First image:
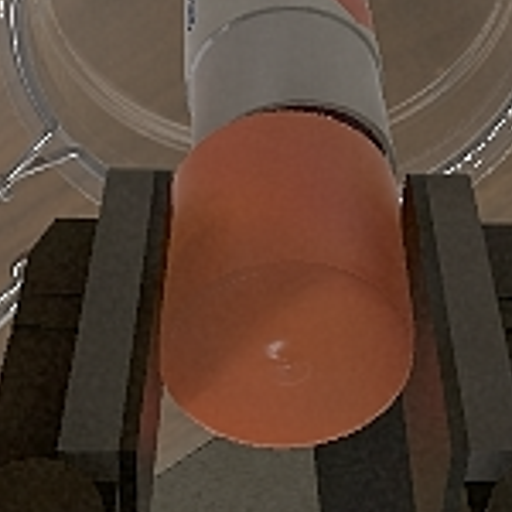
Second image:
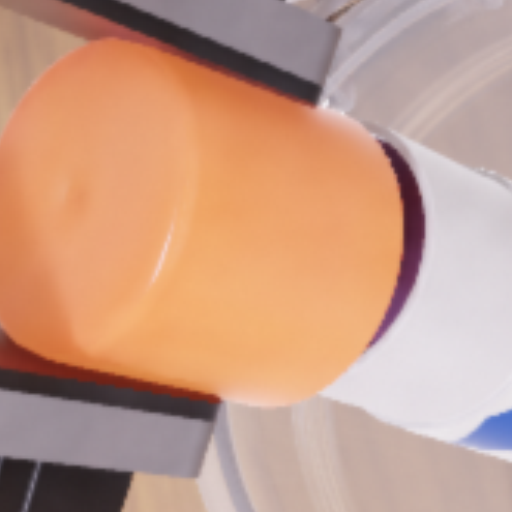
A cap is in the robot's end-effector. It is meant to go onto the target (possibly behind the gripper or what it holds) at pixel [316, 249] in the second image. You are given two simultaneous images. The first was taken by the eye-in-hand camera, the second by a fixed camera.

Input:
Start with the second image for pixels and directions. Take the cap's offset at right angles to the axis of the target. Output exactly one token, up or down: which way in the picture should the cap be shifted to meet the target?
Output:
up

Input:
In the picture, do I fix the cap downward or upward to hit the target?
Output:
Fix it upward in the picture.

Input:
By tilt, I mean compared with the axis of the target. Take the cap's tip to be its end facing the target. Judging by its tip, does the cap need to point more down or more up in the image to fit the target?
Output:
down

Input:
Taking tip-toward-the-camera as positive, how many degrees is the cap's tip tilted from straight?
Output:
3 degrees
